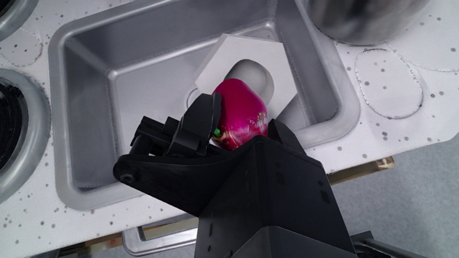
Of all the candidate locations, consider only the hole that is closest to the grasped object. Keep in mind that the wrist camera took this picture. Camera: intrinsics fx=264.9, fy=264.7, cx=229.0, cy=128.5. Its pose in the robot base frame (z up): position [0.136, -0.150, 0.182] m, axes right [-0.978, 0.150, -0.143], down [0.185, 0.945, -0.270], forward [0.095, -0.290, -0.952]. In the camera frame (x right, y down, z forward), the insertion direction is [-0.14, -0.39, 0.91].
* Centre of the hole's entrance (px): (248, 87)
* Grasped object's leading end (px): (236, 109)
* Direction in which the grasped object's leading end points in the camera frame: [0.00, -0.54, 0.84]
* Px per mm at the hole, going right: 1.2
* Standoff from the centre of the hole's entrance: 38.2 mm
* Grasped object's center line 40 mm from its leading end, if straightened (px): (248, 133)
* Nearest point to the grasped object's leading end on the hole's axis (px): (259, 102)
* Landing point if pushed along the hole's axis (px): (228, 93)
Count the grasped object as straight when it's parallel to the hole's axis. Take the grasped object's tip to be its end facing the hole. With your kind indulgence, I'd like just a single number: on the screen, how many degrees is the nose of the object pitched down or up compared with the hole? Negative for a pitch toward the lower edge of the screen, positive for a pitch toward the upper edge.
+10°
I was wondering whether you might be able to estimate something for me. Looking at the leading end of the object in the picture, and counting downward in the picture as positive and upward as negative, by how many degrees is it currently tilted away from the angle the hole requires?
-10°
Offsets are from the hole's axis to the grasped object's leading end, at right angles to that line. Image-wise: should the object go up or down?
Up
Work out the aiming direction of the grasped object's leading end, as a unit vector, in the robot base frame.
[-0.02, -0.76, -0.65]
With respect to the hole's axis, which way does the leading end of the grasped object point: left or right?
Right
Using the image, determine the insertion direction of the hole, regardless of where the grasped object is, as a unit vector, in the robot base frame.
[0.15, -0.65, -0.74]
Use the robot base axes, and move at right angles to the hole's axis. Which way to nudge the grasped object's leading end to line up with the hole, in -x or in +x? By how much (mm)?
-x, 16.3 mm
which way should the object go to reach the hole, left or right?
right
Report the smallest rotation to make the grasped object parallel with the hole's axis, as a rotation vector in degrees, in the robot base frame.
[8, -7, 7]
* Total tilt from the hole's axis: 13°
